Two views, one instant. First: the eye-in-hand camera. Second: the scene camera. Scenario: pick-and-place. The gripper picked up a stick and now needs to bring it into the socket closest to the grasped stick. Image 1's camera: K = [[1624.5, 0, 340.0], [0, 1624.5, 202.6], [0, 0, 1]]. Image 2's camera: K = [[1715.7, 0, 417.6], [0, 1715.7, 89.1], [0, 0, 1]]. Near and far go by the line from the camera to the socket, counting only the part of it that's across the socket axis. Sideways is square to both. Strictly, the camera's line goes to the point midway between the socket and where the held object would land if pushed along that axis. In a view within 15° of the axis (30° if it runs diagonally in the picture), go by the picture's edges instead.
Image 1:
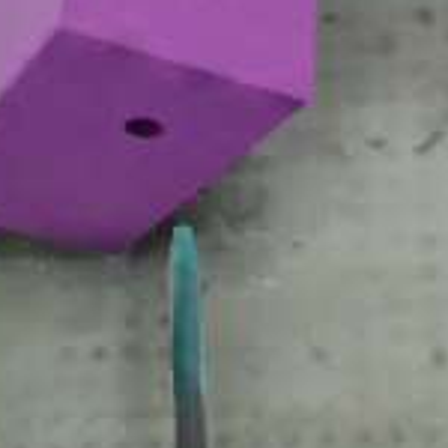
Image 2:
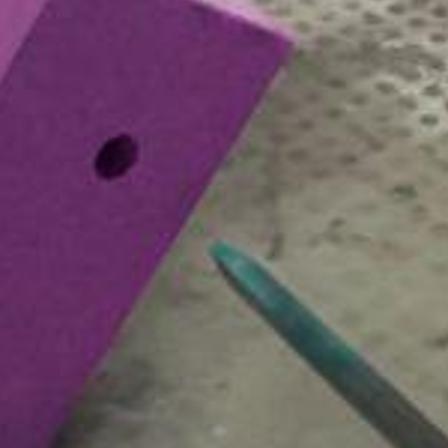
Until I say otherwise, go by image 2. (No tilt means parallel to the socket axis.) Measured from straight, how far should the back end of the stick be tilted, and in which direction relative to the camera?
8°, toward the camera
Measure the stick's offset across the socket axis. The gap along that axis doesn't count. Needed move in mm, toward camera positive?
7 mm
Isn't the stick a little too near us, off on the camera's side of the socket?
No
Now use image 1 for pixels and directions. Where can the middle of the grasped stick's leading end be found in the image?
(182, 228)
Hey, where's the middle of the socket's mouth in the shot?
(144, 127)
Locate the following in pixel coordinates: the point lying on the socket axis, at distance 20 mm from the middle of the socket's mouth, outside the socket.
(129, 284)
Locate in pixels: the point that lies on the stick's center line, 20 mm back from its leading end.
(188, 392)
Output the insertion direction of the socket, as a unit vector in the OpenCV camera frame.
[0.03, -0.91, 0.41]
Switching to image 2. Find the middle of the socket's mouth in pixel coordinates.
(116, 157)
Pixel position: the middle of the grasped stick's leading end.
(216, 248)
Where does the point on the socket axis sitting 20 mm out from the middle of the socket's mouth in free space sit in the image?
(236, 274)
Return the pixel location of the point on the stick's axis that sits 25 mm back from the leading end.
(395, 418)
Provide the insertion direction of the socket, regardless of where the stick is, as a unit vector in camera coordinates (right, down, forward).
[-0.63, -0.49, 0.60]
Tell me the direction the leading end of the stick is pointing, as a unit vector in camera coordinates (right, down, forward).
[-0.68, -0.55, 0.48]
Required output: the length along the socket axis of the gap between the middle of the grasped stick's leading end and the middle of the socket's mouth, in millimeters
11 mm
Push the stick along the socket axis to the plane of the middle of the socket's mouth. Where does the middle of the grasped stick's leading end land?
(155, 189)
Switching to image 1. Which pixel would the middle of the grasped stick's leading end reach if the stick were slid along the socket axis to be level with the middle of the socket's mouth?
(188, 148)
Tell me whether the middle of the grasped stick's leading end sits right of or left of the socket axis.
right
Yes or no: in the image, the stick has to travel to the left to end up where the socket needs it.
Yes
